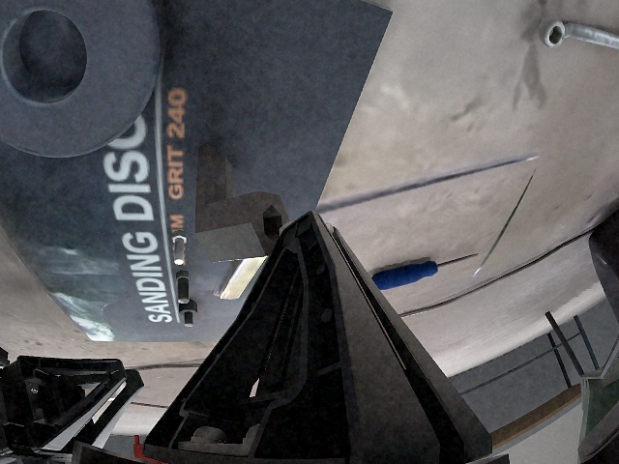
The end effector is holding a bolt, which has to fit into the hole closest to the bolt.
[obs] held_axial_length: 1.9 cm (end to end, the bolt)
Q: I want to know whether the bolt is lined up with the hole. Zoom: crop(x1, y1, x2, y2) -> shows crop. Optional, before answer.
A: crop(210, 190, 310, 290)
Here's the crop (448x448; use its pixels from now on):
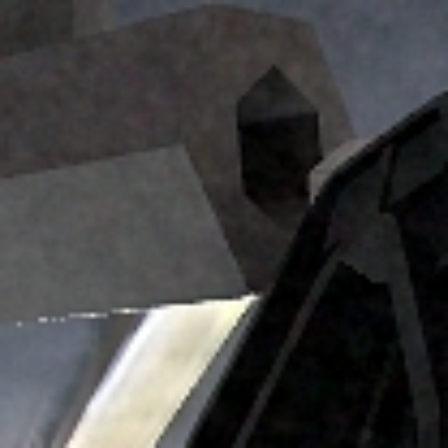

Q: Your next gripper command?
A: Tilt the bolt's back end 15° farther from the camera, pivoting on its leading end. Shift the bolt 5.1 mm up in the image and 1.8 mm closer to the camera. Then guide it straight in.

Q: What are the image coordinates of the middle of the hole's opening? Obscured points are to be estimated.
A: (282, 150)

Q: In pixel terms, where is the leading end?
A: (344, 204)

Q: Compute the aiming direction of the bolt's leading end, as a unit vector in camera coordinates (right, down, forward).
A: [-0.74, 0.10, 0.67]

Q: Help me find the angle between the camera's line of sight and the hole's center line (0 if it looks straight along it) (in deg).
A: 57°

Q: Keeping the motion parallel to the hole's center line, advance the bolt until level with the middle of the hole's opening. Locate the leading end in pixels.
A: (304, 210)
